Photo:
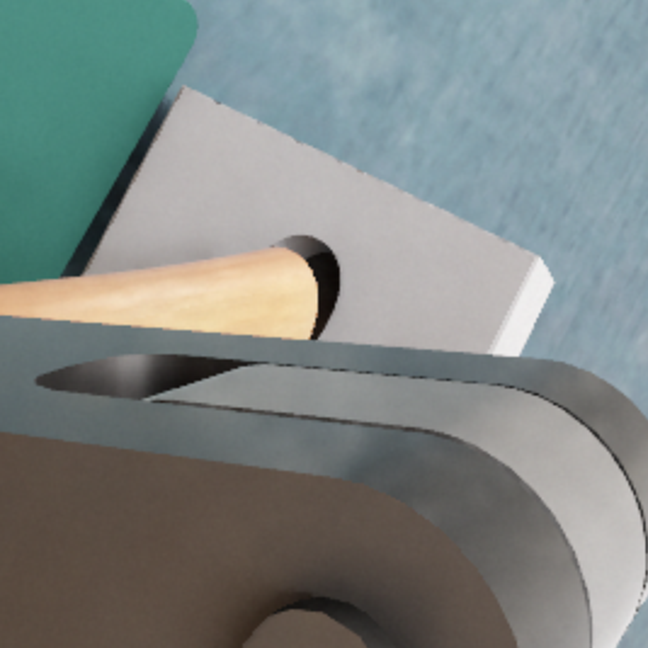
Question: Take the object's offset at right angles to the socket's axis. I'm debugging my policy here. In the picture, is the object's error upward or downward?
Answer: Downward
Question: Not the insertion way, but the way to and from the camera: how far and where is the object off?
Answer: 5.4 mm too close to the camera
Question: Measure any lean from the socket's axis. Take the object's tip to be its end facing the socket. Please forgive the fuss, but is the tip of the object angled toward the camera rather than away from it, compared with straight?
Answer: Yes
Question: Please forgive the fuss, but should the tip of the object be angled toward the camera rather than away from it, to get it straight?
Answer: No
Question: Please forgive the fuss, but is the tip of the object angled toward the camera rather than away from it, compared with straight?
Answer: Yes
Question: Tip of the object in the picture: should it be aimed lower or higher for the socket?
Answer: lower
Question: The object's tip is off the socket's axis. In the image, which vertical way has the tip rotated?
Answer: Up
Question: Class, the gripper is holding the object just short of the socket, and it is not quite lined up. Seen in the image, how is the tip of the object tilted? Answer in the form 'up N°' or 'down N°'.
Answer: up 15°
